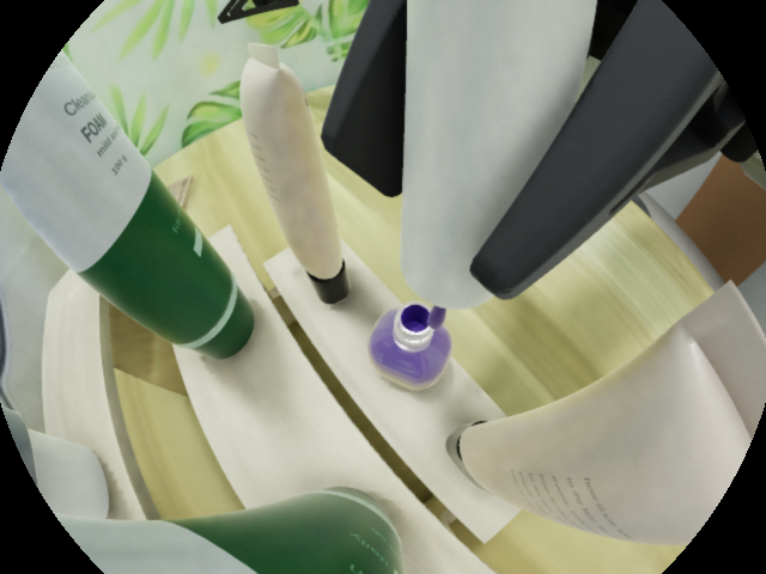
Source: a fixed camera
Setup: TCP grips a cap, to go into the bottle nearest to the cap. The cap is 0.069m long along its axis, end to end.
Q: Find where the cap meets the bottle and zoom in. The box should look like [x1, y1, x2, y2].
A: [340, 250, 500, 410]
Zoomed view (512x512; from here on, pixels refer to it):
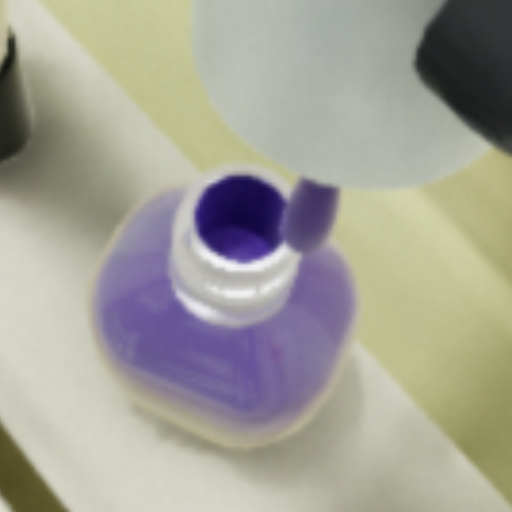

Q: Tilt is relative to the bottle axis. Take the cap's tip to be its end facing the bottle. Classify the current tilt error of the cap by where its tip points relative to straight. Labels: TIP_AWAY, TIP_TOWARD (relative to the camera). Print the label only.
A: TIP_AWAY

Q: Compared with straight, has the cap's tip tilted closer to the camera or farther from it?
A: Farther from the camera.

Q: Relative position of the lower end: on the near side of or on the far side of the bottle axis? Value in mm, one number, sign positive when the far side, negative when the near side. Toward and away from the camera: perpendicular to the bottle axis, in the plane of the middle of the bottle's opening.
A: -6.2

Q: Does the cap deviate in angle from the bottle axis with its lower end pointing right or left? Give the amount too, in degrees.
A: Right, 1°
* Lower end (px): x=303, y=237
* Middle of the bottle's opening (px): x=242, y=217
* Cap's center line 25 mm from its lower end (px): x=353, y=64
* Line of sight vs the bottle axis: 25°
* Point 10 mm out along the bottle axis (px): x=252, y=168
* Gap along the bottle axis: 12.7 mm
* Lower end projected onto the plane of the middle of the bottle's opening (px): x=283, y=292
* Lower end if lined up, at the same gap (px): x=255, y=152
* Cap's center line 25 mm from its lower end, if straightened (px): x=368, y=51
